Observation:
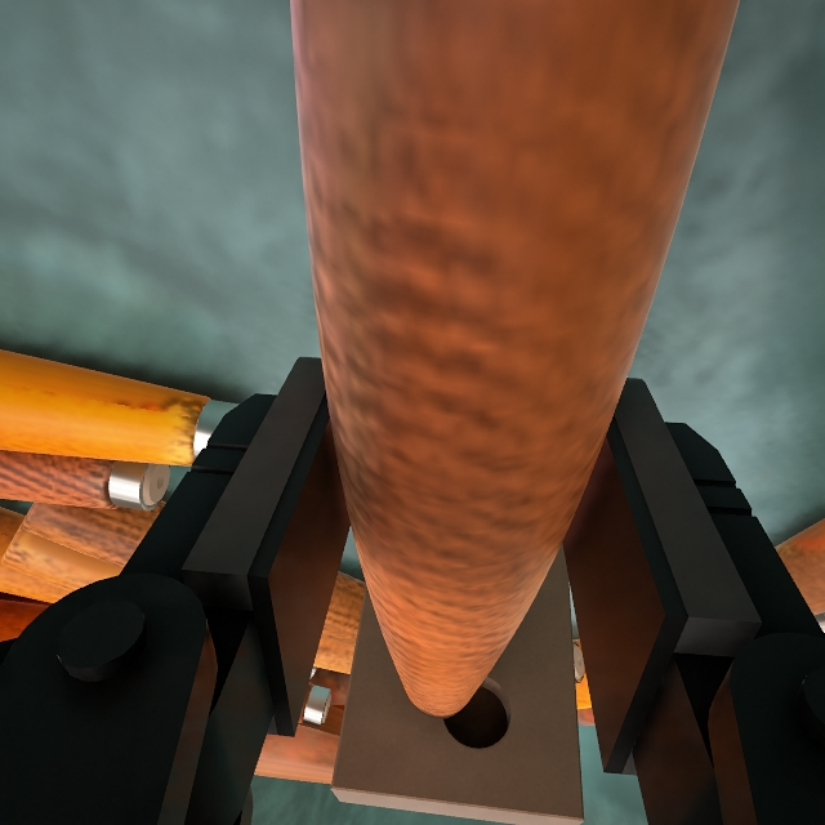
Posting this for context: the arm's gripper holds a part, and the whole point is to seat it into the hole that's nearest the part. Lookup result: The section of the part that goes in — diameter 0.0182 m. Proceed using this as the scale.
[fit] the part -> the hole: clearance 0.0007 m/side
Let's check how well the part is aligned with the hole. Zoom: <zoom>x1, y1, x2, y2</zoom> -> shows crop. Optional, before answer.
<zoom>330, 600, 550, 820</zoom>
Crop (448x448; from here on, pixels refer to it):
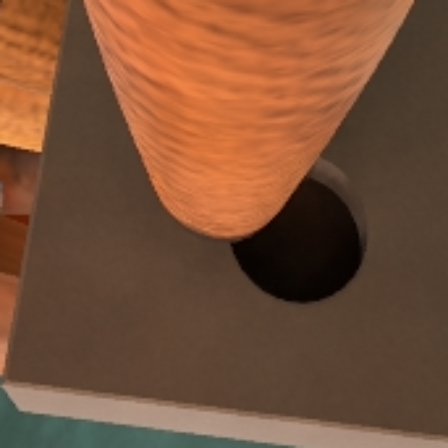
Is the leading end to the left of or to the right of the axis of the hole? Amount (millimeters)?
Left, 11.3 mm
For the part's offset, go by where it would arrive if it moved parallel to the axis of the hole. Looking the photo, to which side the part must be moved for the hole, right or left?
Right
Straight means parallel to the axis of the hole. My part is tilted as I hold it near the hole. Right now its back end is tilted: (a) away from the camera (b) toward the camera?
b
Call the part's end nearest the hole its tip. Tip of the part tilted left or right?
Left
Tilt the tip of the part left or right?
Right
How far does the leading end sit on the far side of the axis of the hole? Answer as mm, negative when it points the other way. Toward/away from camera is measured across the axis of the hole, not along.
3.7
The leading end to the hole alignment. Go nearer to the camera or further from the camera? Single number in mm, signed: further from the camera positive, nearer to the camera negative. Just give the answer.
-3.7
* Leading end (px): (220, 176)
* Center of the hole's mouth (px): (297, 224)
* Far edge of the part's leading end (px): (228, 113)
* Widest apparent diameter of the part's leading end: 131 px
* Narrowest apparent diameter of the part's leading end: 121 px
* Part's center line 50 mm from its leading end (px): (231, 69)
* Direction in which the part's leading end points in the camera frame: [0.01, 0.60, 0.80]
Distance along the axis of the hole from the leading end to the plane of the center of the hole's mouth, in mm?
Can't tell exactly from nearly end-on: roughly 0 to 19 mm. A side view would help.
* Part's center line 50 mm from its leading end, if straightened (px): (223, 36)
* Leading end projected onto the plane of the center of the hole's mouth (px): (220, 184)
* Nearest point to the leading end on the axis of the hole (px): (298, 217)
